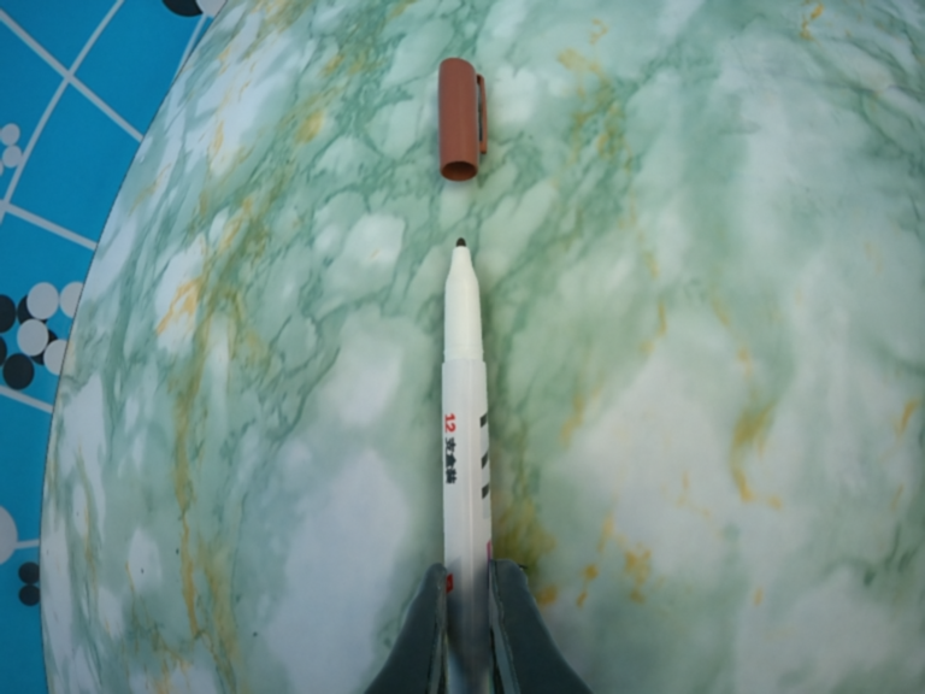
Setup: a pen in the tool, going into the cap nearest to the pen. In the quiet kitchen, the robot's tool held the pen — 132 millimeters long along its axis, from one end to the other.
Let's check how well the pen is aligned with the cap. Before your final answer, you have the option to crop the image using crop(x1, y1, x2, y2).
crop(300, 100, 560, 360)
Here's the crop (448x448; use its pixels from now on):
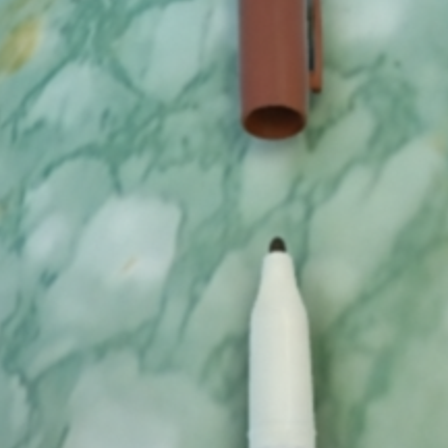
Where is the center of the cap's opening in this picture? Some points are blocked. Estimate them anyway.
(274, 122)
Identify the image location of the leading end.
(277, 237)
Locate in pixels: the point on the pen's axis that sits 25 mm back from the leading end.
(281, 399)
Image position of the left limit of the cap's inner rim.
(244, 123)
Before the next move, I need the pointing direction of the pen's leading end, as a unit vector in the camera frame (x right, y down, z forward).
[-0.02, -0.96, 0.27]
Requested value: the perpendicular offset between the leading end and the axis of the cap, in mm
0.4 mm
